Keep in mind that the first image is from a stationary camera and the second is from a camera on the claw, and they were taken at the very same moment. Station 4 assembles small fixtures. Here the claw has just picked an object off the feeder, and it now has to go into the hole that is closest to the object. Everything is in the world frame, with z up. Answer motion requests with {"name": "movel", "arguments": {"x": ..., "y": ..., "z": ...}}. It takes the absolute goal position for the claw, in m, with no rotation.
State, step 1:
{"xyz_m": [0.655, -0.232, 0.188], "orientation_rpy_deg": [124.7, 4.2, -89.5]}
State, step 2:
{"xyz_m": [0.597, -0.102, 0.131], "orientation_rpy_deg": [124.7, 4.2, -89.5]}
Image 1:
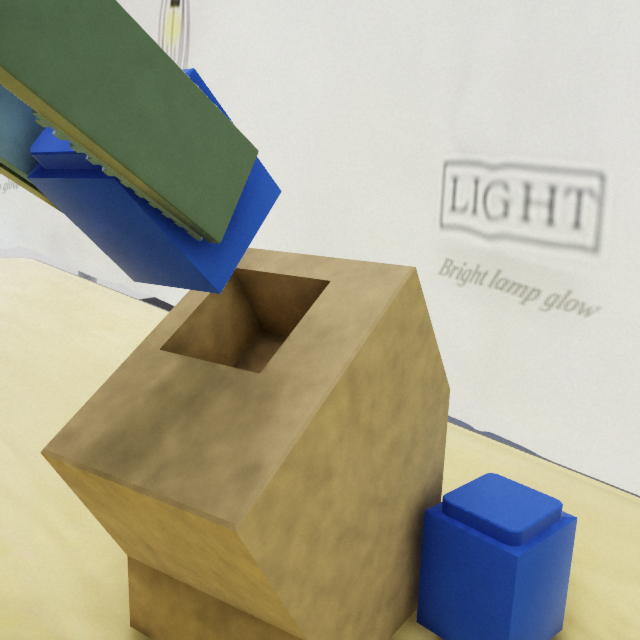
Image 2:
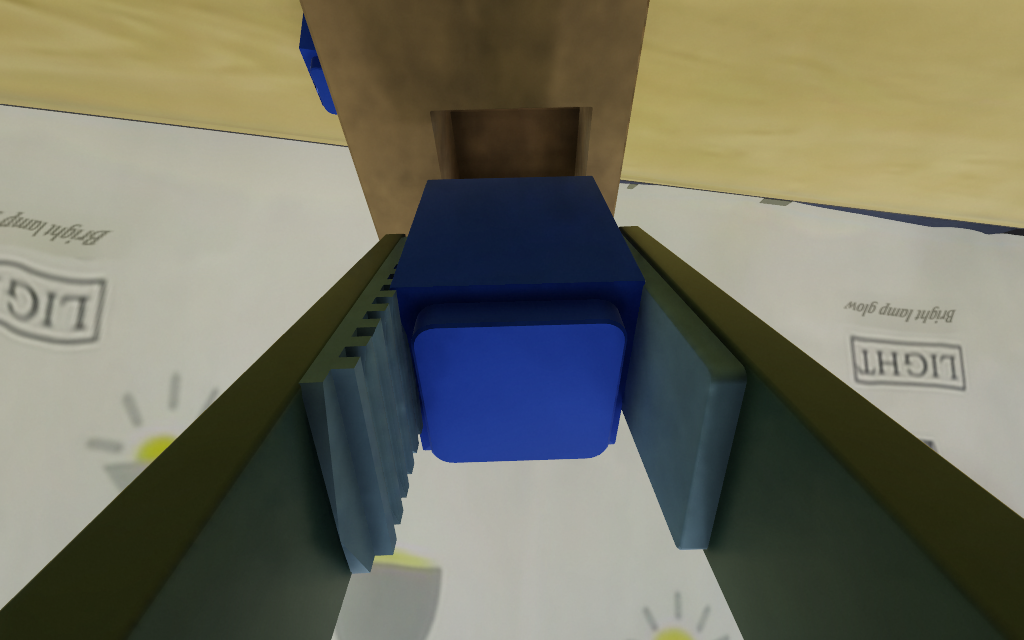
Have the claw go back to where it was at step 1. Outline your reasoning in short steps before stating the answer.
Now at [0.597, -0.102, 0.131]
Move by [0.058, -0.130, 0.057]
x: 0.597 + 0.058 = 0.655
y: -0.102 - 0.130 = -0.232
z: 0.131 + 0.057 = 0.188
Answer: {"name": "movel", "arguments": {"x": 0.655, "y": -0.232, "z": 0.188}}
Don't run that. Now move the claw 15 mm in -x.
{"name": "movel", "arguments": {"x": 0.582, "y": -0.102, "z": 0.131}}
